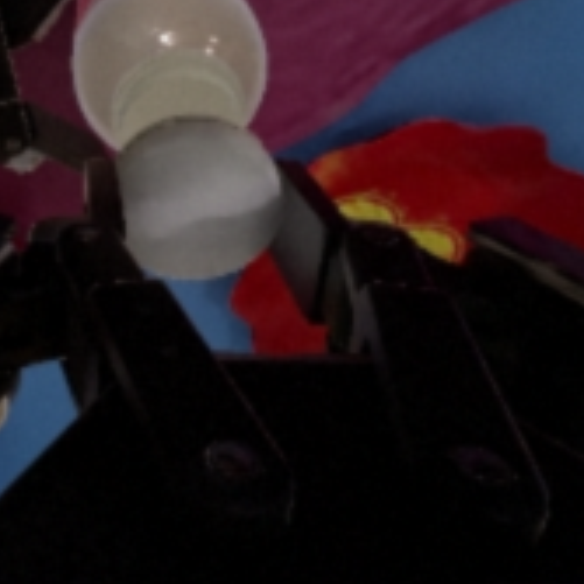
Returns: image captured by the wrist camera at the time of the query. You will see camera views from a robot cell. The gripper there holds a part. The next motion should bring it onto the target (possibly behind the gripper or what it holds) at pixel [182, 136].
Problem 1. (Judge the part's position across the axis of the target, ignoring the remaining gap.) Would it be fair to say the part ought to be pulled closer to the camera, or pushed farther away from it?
pushed
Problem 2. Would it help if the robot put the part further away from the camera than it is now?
Yes
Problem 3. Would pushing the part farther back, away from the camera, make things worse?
No
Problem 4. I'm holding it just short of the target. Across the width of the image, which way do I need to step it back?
To the right.
